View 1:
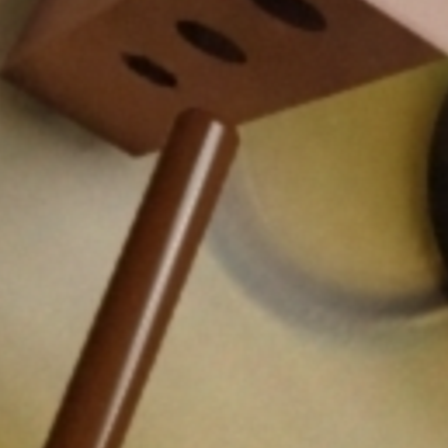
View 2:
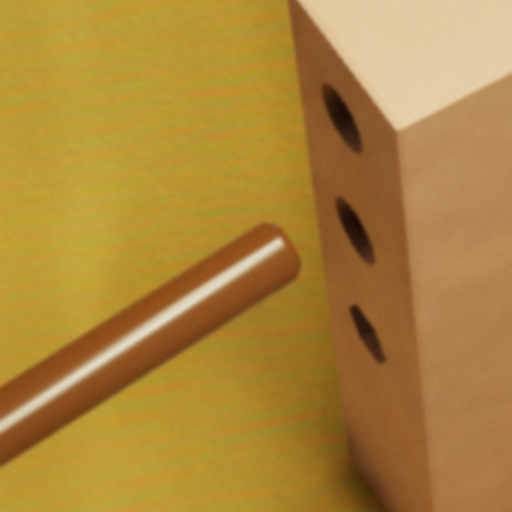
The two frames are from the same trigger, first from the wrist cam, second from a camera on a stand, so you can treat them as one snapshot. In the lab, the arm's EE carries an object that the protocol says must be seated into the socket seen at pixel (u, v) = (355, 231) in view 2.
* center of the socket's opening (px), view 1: [211, 42]
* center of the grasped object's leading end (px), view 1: [211, 120]
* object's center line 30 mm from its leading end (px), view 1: [90, 425]
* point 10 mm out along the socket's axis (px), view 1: [163, 132]
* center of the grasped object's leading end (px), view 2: [285, 246]
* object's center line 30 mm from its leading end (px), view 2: [26, 410]
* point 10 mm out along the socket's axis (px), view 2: [267, 277]
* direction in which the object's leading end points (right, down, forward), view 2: [0.81, -0.51, 0.29]
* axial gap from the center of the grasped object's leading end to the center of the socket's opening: 8.4 mm
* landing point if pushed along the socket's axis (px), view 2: [360, 207]
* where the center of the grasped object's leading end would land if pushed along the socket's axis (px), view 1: [251, 41]
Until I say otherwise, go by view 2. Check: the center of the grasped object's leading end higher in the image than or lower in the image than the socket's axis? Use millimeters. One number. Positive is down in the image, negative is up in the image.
-1.8
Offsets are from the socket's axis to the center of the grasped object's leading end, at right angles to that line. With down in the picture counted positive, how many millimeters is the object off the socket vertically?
-1.8 mm
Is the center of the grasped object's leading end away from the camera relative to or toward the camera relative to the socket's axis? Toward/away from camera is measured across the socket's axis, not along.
toward
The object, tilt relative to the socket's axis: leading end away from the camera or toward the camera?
away
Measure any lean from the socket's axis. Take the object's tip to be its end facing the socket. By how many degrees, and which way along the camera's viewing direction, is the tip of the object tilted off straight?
4° away from the camera
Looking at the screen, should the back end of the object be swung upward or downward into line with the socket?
upward
